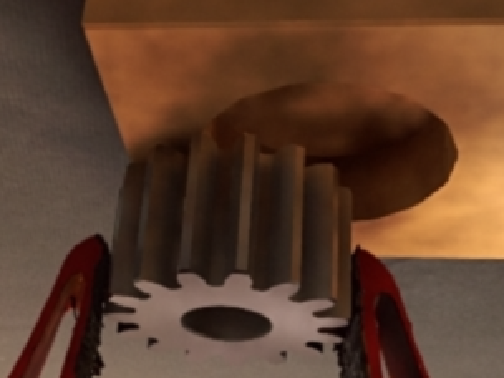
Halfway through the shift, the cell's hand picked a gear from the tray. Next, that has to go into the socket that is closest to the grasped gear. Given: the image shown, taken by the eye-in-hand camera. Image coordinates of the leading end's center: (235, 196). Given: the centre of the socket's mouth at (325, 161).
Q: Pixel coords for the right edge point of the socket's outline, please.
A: (455, 167)
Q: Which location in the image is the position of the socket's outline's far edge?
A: (317, 223)
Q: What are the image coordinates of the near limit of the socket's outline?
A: (336, 81)
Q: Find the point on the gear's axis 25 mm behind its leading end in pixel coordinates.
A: (226, 322)
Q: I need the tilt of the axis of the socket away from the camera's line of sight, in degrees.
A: 57.3°
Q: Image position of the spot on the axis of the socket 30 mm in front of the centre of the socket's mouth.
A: (321, 323)
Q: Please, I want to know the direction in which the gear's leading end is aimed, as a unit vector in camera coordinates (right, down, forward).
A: [0.06, -0.89, 0.45]
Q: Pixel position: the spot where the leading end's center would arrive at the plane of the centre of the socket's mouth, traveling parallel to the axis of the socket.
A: (235, 193)
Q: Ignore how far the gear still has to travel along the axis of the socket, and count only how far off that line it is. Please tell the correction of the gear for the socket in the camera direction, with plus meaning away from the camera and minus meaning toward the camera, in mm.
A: -12 mm
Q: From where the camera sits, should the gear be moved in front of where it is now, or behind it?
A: in front
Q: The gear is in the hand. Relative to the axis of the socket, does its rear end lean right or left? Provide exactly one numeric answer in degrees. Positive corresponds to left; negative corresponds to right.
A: -0.2
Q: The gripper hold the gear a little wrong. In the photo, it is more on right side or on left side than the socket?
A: Left side
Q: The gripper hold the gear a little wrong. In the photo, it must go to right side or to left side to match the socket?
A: Right side
